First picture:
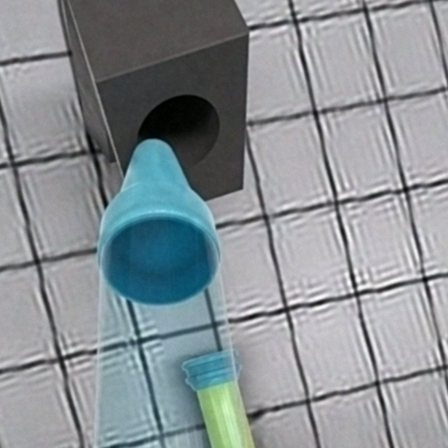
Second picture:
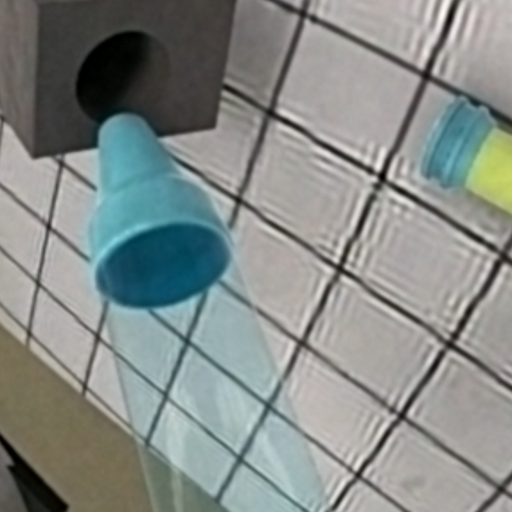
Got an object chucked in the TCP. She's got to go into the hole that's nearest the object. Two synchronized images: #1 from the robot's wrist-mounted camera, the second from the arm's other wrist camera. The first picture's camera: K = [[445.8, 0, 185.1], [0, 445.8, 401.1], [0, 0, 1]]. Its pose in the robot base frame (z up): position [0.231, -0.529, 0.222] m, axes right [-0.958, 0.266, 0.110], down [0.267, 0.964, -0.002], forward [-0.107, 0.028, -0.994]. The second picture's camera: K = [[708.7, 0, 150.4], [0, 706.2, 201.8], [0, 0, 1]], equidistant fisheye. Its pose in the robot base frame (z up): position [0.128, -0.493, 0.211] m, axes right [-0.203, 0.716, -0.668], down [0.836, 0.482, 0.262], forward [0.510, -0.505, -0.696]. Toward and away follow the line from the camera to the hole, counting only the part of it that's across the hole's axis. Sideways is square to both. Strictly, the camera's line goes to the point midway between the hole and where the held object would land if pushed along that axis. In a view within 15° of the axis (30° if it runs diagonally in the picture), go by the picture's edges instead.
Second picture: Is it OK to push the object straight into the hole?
No. Swing the object's rear end 17° right, pivoting on its leading end. Move the object 10 mm right and 5 mm to the near side. Then push it straight in.
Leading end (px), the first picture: (153, 157)
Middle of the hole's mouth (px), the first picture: (178, 137)
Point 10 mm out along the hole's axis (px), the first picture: (187, 160)
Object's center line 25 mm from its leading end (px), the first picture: (156, 211)
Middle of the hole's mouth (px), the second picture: (124, 79)
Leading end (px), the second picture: (122, 130)
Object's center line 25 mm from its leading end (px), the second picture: (143, 199)
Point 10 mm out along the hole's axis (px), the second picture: (141, 95)
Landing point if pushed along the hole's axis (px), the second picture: (108, 115)
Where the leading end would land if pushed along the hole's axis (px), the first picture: (146, 137)
